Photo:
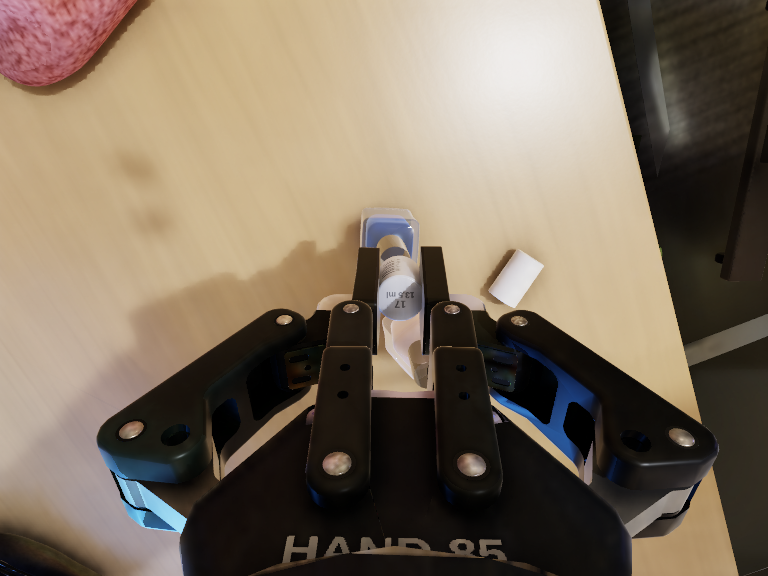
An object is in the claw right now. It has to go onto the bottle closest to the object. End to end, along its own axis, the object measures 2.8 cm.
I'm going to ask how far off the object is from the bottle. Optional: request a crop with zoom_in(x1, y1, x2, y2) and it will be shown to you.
zoom_in(350, 230, 450, 330)
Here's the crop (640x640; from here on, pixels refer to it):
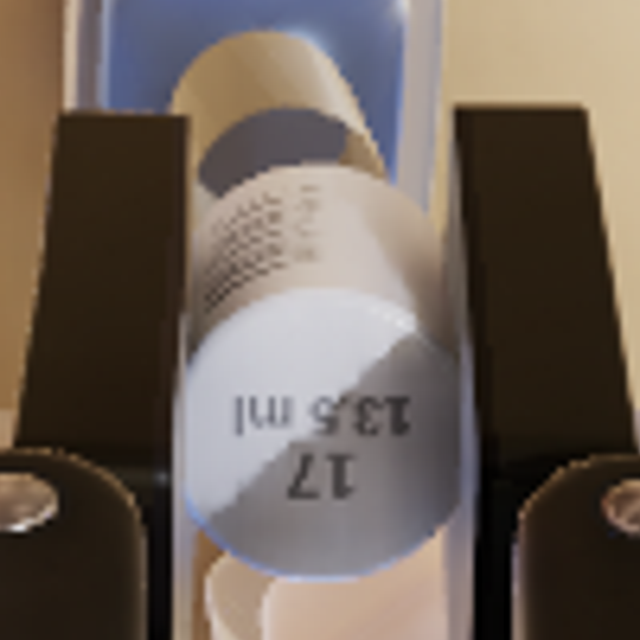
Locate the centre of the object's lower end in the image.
(315, 300)
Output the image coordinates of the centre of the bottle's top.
(288, 205)
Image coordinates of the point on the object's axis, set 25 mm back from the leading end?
(320, 426)
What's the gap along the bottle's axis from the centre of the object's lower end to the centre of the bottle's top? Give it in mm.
Hard to tell when looking along the axis: roughly 5 to 27 mm. A look from the side would help.
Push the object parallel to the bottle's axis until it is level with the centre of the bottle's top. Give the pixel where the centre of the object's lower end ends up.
(300, 252)
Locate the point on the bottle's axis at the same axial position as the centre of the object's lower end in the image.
(303, 250)
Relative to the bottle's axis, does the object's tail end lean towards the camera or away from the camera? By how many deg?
Towards, 1°
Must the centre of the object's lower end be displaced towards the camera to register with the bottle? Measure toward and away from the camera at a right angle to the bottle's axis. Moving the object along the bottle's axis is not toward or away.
Yes
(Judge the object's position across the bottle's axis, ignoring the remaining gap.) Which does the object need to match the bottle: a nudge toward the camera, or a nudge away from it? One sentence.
It needs a nudge toward the camera.
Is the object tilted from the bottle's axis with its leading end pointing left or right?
Right
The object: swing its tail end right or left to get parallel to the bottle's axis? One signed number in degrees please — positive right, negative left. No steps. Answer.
4
